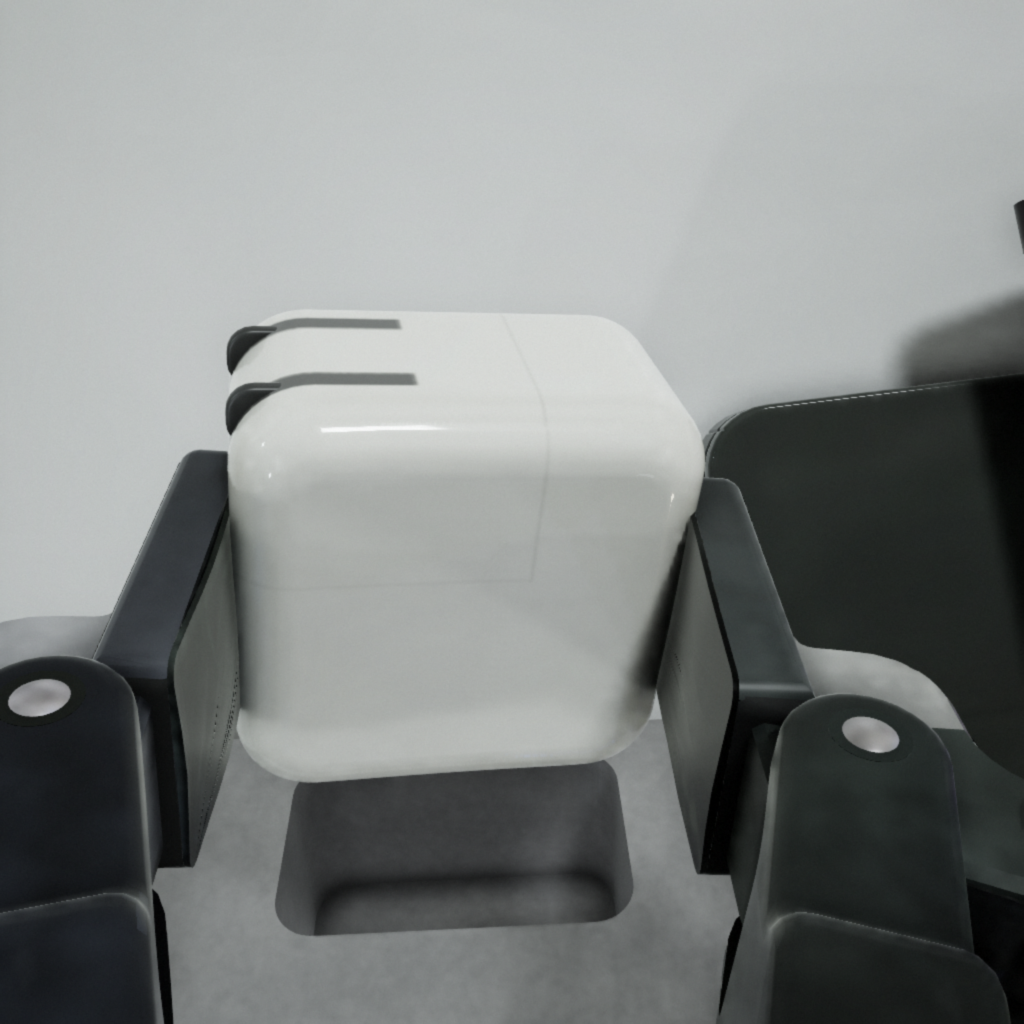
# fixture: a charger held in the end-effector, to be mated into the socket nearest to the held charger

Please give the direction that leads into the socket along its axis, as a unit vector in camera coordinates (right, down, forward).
[0.03, 0.85, 0.53]

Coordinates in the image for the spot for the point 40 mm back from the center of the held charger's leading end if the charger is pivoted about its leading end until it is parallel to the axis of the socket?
(408, 399)

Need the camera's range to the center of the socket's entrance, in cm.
16.7 cm

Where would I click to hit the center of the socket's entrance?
(455, 836)

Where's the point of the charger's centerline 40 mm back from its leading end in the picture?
(462, 400)

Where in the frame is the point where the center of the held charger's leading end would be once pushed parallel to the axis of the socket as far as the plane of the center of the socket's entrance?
(451, 889)

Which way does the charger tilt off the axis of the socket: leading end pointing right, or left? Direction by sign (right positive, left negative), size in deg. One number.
-8

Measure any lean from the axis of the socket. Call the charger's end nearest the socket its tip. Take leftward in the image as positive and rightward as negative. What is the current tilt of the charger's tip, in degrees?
8°

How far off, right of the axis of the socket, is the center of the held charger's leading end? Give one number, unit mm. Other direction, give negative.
-1.1

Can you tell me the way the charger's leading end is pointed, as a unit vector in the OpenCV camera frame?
[-0.10, 0.85, 0.52]

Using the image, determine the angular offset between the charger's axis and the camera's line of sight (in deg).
49°

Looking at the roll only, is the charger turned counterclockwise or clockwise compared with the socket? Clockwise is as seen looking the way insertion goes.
Counterclockwise

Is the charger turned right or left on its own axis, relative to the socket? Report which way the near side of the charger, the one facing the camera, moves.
Right

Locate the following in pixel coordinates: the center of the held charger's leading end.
(435, 705)

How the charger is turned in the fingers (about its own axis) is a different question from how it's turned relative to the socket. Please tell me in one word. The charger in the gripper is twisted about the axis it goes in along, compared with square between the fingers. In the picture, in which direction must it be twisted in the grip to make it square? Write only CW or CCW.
CW

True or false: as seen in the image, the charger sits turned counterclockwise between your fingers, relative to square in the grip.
True

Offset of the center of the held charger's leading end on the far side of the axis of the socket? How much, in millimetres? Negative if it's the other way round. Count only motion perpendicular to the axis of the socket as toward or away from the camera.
-9.0

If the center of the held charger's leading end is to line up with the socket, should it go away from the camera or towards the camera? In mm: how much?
Away, 9.0 mm

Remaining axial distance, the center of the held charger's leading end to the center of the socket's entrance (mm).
32.2 mm
